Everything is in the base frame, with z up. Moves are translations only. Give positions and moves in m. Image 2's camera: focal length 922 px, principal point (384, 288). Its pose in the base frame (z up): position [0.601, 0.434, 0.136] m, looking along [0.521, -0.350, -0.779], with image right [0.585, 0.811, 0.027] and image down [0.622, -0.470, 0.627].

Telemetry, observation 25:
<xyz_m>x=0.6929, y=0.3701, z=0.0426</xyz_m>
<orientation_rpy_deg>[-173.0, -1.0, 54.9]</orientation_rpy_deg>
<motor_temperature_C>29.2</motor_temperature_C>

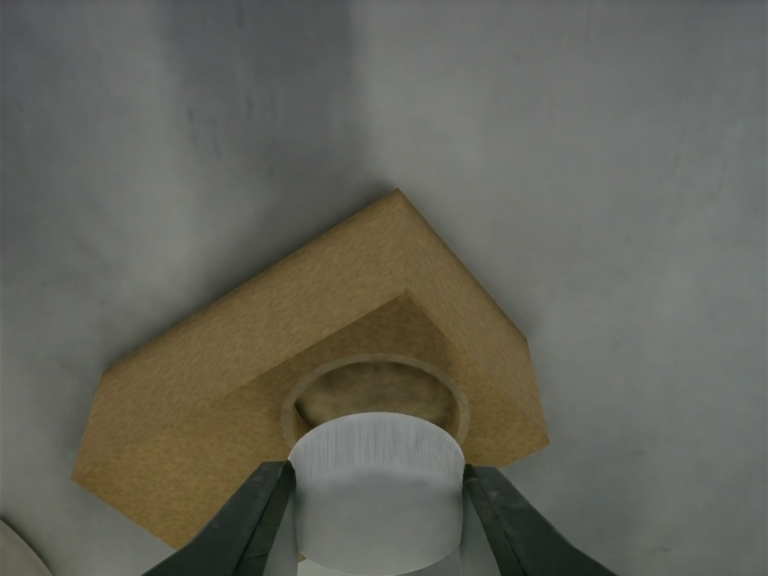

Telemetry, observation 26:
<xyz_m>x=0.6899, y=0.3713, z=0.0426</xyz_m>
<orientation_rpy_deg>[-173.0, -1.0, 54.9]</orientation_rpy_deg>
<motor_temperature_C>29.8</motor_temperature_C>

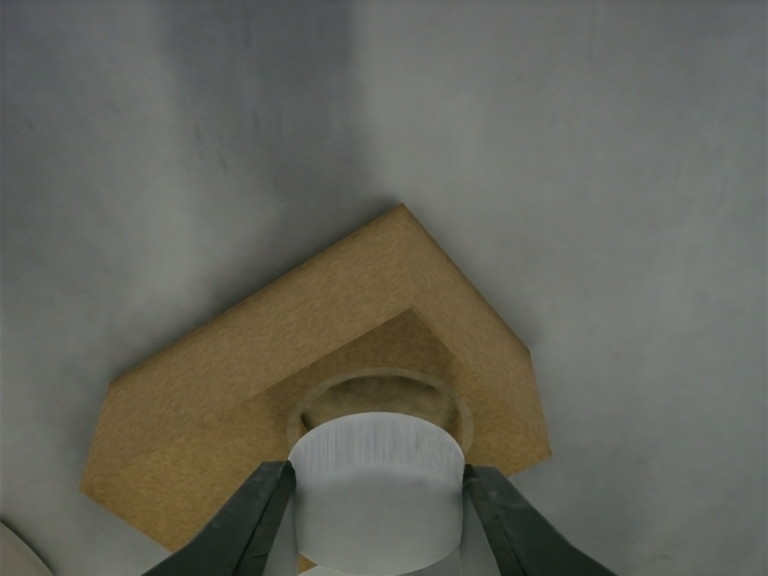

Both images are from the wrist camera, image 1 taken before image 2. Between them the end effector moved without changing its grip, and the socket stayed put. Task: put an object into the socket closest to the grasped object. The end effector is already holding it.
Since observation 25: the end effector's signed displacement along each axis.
x=-0.0030, y=0.0012, z=0.0000
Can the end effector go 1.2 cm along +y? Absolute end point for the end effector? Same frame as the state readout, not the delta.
x=0.6899, y=0.3833, z=0.0426
